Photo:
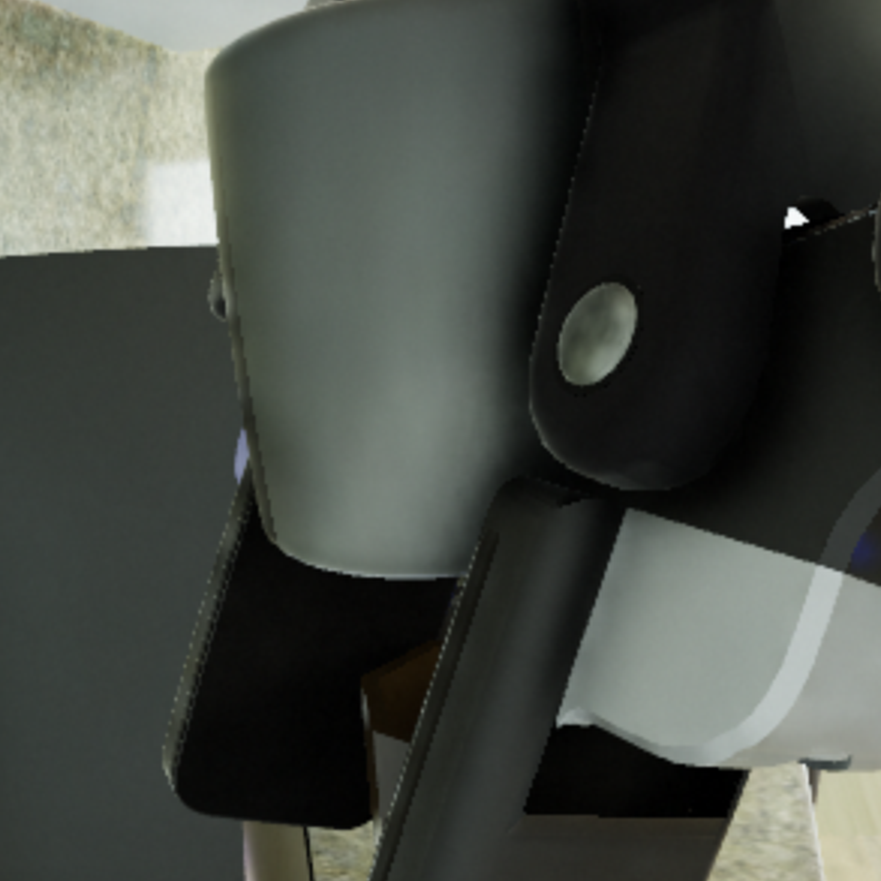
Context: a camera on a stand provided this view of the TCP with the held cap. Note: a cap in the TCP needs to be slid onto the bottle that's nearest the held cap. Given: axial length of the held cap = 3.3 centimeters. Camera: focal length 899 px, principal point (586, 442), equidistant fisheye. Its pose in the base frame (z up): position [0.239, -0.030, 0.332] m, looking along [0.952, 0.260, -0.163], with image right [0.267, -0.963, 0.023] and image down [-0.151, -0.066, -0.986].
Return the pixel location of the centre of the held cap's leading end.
(477, 503)
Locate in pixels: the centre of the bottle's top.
(511, 689)
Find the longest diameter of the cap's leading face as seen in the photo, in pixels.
426 px
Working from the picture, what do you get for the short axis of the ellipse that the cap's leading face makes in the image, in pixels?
129 px
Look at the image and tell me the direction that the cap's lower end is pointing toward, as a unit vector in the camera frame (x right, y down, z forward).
[0.09, 0.97, 0.24]
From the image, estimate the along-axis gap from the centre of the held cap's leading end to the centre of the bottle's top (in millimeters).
16 mm
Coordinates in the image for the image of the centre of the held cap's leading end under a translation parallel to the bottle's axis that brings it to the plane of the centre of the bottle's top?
(480, 709)
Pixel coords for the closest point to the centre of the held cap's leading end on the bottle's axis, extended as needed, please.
(511, 493)
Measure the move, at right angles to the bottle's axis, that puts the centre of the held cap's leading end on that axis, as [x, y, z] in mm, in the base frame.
[4.2, -1.1, 0.0]
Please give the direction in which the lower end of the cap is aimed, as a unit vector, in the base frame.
[0.10, -0.09, -0.99]
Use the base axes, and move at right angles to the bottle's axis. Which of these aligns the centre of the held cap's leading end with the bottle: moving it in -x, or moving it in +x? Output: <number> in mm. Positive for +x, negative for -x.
4
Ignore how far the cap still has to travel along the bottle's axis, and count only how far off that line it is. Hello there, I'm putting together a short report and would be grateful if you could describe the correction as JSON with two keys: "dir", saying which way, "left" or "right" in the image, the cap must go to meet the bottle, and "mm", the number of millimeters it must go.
{"dir": "right", "mm": 3}
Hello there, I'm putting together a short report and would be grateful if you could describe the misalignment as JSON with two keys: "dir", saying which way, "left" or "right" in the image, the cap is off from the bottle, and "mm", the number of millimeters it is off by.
{"dir": "left", "mm": 3}
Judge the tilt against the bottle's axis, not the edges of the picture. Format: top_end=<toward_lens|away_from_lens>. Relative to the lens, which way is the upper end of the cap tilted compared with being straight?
top_end=toward_lens
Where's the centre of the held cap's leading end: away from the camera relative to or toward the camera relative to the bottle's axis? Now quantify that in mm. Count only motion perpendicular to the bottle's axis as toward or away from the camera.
Toward, 4 mm
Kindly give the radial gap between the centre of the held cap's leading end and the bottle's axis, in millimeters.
4 mm
